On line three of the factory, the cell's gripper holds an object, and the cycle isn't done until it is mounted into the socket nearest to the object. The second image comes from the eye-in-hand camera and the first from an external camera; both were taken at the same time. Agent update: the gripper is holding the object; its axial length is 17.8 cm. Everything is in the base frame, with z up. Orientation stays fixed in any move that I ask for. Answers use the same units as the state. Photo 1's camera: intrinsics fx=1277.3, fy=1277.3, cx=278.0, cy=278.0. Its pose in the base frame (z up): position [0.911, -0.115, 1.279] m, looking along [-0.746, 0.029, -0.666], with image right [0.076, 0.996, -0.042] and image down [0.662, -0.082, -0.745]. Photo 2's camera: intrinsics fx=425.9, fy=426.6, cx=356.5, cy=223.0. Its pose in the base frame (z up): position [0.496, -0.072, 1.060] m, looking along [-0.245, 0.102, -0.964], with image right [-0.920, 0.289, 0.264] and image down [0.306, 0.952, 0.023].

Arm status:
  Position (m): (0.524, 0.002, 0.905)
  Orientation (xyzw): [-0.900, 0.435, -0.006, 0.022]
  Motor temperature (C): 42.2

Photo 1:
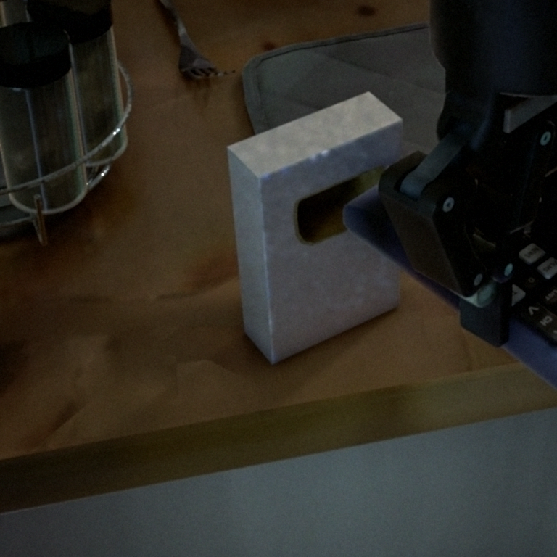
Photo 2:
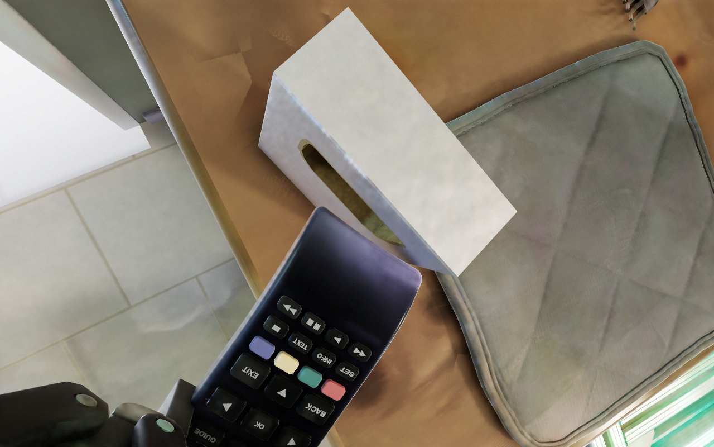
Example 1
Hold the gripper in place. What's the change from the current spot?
(0.000, 0.000, 0.000)
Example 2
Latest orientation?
[-0.900, 0.435, -0.006, 0.022]
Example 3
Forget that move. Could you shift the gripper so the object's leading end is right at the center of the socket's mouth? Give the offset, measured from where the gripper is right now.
(0.003, -0.016, -0.005)
